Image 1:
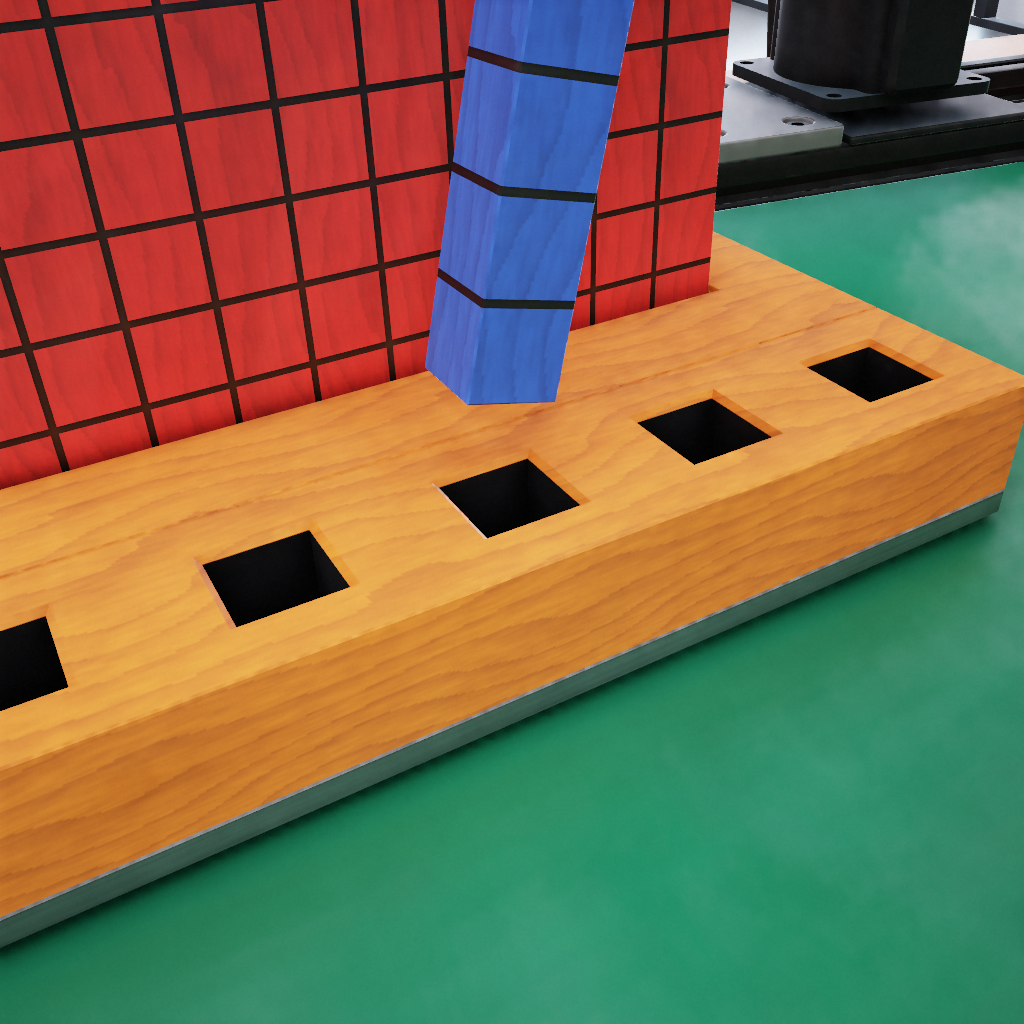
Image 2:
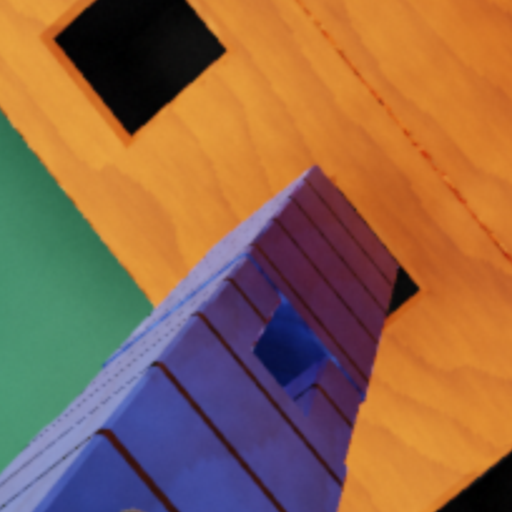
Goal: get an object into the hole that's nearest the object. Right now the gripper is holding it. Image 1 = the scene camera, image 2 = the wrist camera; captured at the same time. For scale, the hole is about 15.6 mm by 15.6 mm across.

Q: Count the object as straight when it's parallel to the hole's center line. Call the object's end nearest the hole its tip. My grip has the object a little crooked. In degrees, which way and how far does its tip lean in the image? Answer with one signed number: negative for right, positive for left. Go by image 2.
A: 10°
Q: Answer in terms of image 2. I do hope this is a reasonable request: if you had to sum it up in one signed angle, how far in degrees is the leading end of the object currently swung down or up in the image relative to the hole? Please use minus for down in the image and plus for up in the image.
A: +9°
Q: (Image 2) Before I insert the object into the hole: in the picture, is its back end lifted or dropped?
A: Dropped
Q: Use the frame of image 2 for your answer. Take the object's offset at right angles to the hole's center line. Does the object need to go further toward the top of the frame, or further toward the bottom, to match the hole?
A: Further toward the bottom
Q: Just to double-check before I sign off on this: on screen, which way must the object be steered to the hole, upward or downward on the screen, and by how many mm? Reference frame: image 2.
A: Downward, 3 mm
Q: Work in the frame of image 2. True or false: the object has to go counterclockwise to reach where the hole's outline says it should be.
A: True.
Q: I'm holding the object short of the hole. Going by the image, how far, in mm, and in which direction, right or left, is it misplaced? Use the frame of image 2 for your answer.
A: 2 mm, right
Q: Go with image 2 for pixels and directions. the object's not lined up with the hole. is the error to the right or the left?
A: to the right
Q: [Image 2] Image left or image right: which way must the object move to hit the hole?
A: Image left
